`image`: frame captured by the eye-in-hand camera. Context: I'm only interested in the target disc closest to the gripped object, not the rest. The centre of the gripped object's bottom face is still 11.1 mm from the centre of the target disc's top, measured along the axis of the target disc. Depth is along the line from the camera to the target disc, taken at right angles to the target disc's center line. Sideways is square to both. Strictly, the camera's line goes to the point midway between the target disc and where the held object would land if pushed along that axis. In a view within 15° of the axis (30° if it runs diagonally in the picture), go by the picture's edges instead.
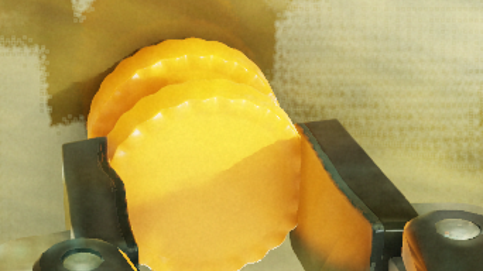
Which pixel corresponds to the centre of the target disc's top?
[187, 142]
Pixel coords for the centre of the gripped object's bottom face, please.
[197, 169]
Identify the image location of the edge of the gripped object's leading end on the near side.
[167, 84]
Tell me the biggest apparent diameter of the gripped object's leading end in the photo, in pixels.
207
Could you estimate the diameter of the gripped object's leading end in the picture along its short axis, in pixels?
173
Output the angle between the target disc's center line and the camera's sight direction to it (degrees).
32
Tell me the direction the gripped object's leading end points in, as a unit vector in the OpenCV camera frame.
[-0.05, -0.49, 0.87]
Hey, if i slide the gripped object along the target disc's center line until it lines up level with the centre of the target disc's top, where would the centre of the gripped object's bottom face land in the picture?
[185, 134]
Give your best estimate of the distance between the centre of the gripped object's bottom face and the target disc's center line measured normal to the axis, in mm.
1.7
